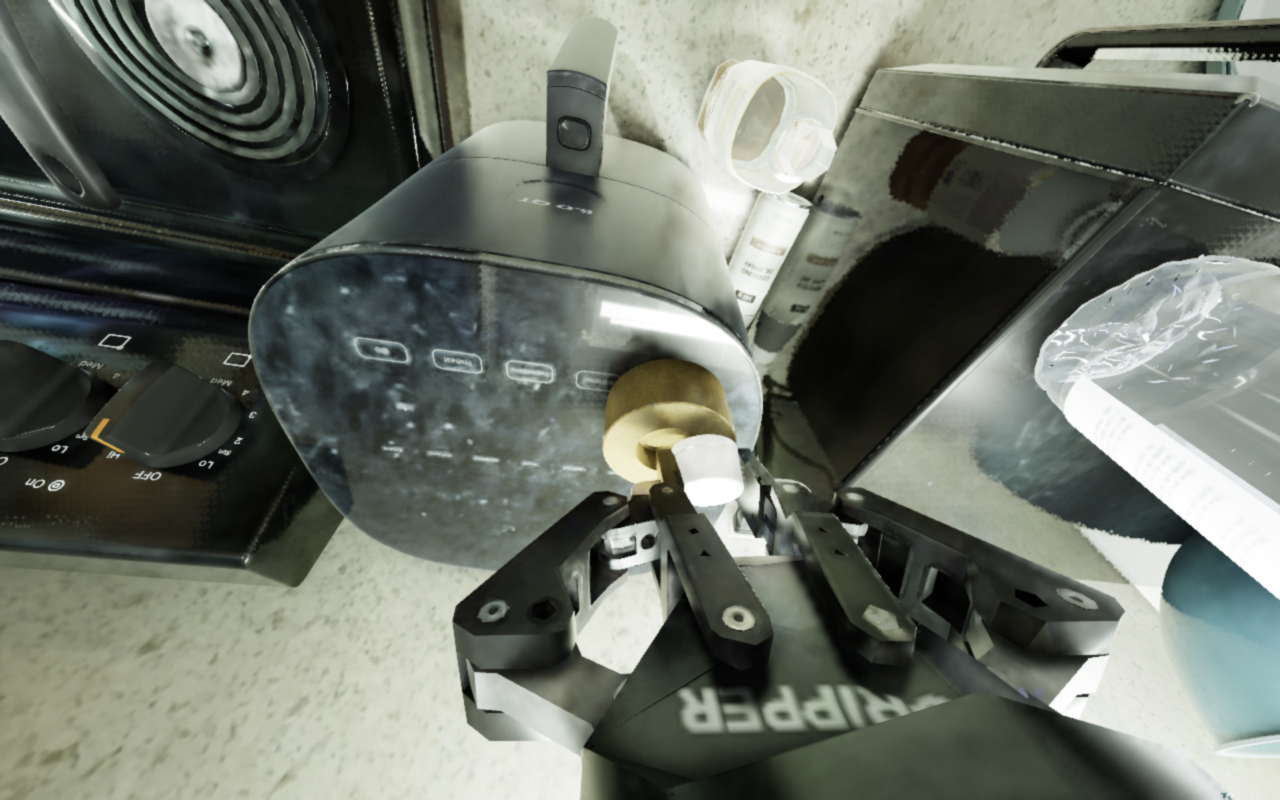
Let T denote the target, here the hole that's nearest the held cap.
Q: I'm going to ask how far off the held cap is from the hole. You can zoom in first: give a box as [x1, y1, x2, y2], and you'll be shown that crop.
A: [580, 350, 820, 590]
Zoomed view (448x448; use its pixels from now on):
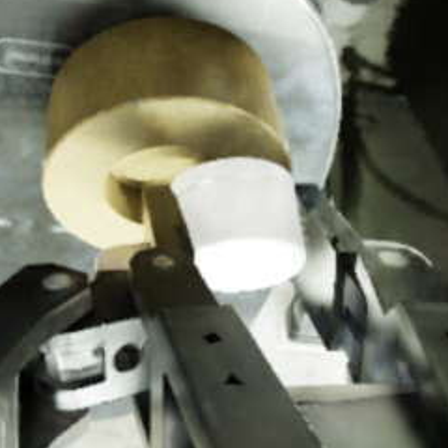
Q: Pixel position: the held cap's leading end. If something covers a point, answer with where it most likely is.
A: [230, 189]
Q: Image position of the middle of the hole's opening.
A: [166, 189]
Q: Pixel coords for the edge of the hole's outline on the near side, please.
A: [159, 146]
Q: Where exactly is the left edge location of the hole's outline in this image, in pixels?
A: [104, 195]
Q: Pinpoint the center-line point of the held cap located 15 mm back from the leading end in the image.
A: [238, 248]
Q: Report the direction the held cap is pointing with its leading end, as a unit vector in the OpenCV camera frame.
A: [-0.02, -0.80, 0.60]
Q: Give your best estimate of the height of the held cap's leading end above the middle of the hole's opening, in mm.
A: 4.3 mm
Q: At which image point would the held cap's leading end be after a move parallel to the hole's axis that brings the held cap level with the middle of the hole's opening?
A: [227, 175]
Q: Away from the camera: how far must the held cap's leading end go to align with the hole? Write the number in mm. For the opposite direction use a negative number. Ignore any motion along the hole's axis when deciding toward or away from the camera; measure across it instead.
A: 2.7
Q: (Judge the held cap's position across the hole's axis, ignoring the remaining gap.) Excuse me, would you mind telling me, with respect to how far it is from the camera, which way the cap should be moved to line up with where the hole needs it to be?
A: Farther from the camera
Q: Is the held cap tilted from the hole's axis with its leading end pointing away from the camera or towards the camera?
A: towards
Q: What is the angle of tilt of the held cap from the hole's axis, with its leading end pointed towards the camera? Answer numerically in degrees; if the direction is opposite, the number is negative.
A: 10.1
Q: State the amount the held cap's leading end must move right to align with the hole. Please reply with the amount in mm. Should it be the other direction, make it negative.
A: -15.0
